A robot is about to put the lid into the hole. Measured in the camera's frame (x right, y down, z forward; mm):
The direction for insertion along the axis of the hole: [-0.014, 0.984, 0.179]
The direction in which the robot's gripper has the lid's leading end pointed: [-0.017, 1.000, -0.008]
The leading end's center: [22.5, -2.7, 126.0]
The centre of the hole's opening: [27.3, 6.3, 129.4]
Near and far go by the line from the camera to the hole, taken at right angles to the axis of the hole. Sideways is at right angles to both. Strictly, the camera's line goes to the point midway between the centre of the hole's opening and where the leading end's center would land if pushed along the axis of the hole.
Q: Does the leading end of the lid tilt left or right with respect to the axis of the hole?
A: right

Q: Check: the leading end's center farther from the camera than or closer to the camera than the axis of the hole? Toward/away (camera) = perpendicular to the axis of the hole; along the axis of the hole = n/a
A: closer

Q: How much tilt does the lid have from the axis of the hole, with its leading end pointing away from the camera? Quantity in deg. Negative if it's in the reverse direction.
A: -10.6

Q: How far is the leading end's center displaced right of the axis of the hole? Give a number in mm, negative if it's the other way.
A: -5
